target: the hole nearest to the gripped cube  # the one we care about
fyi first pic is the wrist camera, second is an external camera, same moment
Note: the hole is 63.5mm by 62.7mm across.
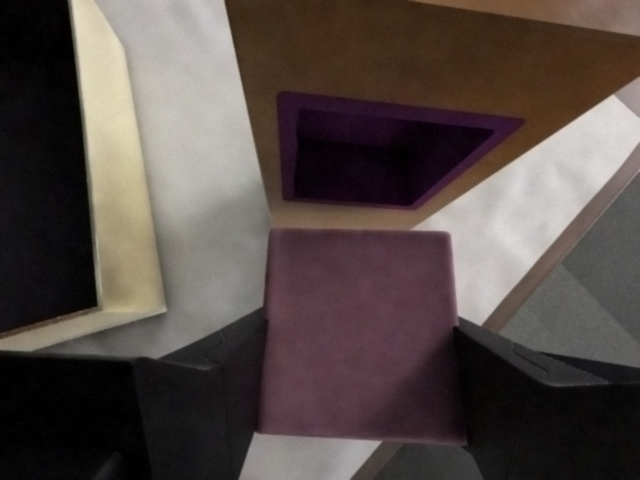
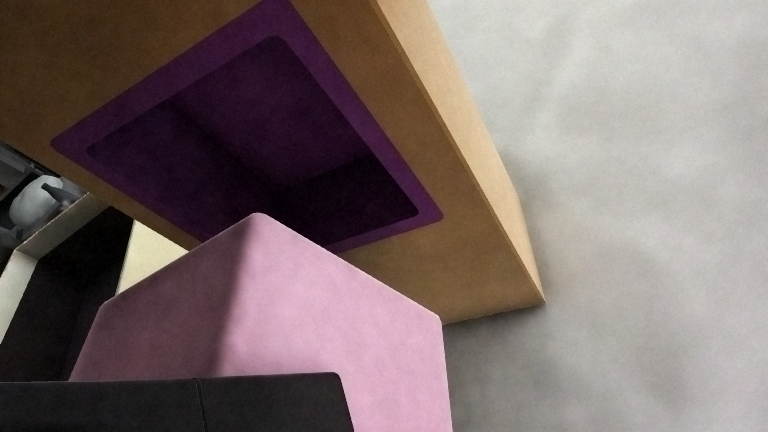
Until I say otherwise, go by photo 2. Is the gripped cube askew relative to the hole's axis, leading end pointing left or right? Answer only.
left

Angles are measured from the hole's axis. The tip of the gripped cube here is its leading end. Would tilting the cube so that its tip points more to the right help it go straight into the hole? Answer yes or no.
yes

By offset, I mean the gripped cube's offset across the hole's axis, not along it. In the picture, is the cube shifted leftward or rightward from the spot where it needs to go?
It's shifted rightward.

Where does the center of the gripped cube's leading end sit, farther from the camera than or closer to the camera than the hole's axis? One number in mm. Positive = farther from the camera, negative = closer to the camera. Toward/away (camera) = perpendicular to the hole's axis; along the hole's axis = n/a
14

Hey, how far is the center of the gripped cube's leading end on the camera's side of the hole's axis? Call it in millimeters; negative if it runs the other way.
-14

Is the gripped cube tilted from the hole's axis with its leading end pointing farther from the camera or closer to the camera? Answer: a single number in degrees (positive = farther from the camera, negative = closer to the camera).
-1

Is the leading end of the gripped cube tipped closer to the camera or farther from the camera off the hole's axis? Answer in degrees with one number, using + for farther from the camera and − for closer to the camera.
-1

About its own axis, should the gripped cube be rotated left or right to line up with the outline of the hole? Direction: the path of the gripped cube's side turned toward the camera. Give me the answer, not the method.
right

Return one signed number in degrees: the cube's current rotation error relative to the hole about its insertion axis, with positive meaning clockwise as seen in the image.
-9
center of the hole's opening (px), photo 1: [370, 171]
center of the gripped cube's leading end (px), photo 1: [352, 246]
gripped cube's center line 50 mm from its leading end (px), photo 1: [351, 368]
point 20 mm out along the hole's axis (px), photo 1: [371, 217]
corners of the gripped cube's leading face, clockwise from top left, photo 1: [268, 225], [452, 229], [403, 259], [293, 256]
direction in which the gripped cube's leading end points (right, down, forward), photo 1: [0.03, -0.97, 0.23]
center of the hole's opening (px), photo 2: [266, 185]
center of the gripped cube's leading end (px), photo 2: [279, 308]
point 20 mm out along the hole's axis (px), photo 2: [251, 246]
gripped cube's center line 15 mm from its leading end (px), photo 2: [270, 367]
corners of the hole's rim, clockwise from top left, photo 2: [81, 150], [277, 30], [421, 214], [260, 267]
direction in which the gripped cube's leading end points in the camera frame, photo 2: [-0.02, -0.80, 0.60]
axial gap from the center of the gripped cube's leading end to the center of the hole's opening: 28 mm
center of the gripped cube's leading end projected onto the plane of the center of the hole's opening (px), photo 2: [294, 222]
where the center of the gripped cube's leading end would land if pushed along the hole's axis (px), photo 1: [352, 188]
